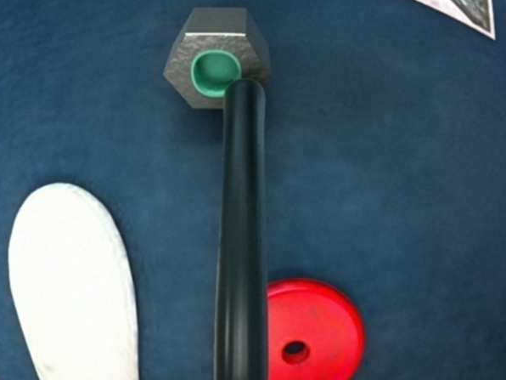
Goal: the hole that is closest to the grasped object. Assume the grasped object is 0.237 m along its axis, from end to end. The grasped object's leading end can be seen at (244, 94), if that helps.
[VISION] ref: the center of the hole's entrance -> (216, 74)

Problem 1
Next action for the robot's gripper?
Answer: Shift the grasped object 14.5 mm to the left and 8.0 mm nearer to the camera. Then push it straight in.
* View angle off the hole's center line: 36°
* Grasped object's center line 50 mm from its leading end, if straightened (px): (242, 174)
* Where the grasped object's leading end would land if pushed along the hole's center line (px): (244, 89)
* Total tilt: 2°
